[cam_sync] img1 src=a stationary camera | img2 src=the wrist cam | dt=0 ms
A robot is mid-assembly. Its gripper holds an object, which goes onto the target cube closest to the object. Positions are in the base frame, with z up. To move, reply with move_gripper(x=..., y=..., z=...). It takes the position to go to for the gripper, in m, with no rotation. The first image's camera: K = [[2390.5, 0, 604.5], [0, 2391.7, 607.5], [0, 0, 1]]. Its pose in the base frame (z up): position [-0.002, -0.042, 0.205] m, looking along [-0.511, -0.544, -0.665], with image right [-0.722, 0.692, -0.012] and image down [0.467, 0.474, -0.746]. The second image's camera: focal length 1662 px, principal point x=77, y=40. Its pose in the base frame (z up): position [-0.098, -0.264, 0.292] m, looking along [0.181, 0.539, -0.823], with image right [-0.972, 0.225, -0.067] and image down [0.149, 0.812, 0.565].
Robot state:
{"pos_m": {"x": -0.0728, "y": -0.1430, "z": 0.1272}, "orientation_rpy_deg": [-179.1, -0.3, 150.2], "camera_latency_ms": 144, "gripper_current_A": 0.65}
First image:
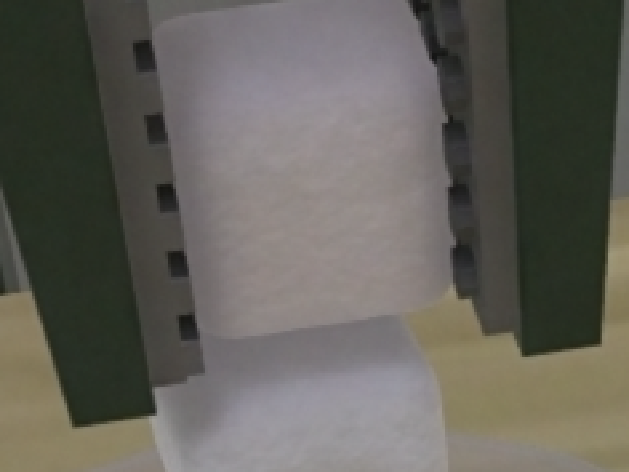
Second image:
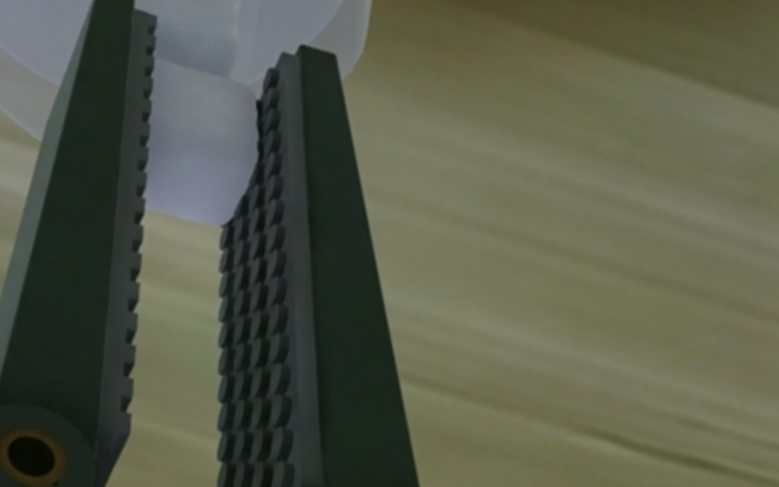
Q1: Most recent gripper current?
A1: 0.65 A
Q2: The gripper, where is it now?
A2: {"x": -0.0728, "y": -0.1430, "z": 0.1272}
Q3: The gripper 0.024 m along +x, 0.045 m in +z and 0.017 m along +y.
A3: move_gripper(x=-0.0488, y=-0.1260, z=0.1722)
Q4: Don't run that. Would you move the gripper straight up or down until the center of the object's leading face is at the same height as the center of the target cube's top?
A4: move_gripper(x=-0.0728, y=-0.1430, z=0.1245)
